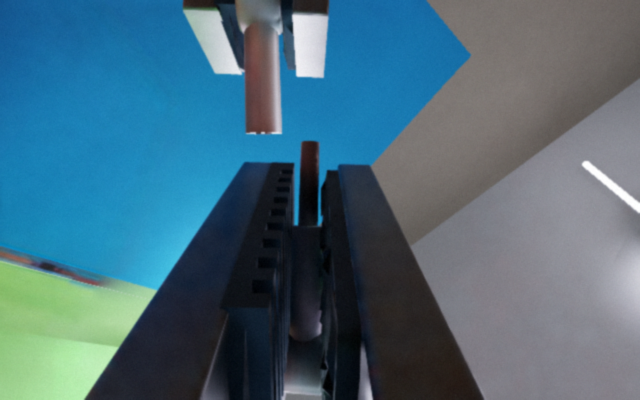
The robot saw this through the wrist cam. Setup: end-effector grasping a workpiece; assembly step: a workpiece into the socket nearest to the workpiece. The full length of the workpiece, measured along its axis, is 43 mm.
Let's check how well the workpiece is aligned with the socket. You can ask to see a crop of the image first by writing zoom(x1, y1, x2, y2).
zoom(200, 70, 440, 310)
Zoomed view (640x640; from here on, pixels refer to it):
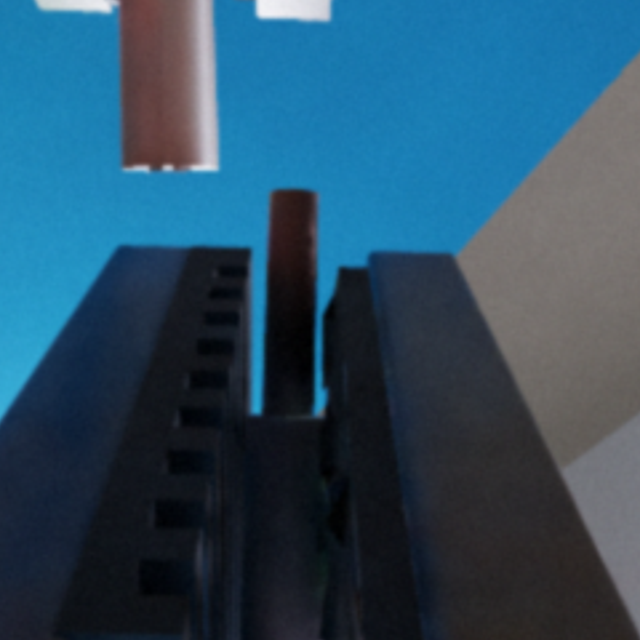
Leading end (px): (294, 188)
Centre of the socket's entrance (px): (170, 167)
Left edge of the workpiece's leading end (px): (269, 187)
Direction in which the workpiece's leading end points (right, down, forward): [0.03, -1.00, 0.03]
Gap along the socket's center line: 1.3 mm
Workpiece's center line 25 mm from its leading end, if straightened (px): (282, 563)
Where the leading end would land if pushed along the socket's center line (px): (294, 169)
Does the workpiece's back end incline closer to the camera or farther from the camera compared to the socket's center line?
Closer
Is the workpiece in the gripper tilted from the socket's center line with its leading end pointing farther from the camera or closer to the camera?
Farther
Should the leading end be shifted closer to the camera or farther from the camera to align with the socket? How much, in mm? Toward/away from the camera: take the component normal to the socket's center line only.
Farther, 2.4 mm
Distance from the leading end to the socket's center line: 8.5 mm
